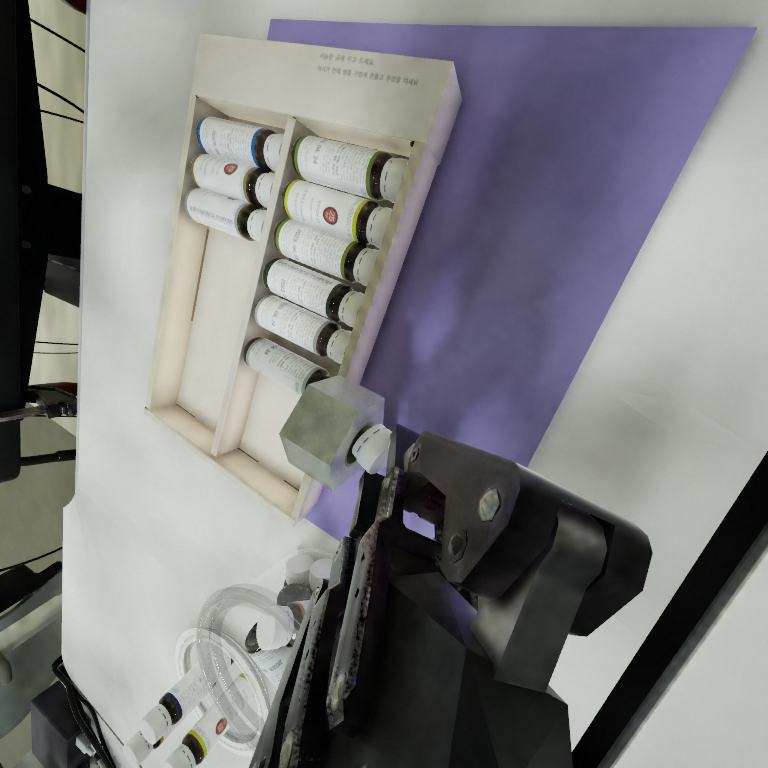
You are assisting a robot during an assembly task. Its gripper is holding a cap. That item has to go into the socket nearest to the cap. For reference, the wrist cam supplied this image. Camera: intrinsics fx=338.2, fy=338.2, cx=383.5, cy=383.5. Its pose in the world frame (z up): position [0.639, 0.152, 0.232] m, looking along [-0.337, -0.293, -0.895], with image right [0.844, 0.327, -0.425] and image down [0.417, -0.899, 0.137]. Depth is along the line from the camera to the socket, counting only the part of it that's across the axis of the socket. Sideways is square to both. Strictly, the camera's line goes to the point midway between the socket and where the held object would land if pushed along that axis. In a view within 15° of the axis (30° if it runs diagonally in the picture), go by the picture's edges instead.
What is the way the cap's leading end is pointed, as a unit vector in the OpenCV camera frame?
[-0.66, -0.61, 0.43]
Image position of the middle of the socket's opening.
[359, 444]
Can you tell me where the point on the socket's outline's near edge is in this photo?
[353, 440]
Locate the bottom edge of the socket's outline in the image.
[348, 464]
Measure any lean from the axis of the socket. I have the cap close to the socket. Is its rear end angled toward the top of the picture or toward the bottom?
Bottom
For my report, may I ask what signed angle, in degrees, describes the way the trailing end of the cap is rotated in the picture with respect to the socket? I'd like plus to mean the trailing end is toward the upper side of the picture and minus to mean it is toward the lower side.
-16.0°
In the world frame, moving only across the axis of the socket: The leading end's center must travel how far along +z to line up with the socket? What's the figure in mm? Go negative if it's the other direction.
-1
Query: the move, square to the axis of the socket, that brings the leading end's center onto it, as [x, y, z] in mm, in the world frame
[0.0, -5.4, -1.4]
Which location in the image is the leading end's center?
[368, 439]
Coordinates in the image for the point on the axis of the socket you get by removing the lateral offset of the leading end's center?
[366, 447]
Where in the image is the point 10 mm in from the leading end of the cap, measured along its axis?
[381, 453]
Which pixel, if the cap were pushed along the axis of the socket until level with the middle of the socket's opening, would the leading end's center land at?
[361, 435]
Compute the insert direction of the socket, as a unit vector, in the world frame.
[-1.00, 0.00, 0.00]
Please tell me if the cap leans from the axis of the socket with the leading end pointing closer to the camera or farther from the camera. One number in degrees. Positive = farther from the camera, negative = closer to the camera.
3.9
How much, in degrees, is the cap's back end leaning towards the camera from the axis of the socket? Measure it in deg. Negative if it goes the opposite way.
3.9
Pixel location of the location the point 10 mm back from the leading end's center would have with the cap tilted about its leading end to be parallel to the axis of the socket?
[385, 449]
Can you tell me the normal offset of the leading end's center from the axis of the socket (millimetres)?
6
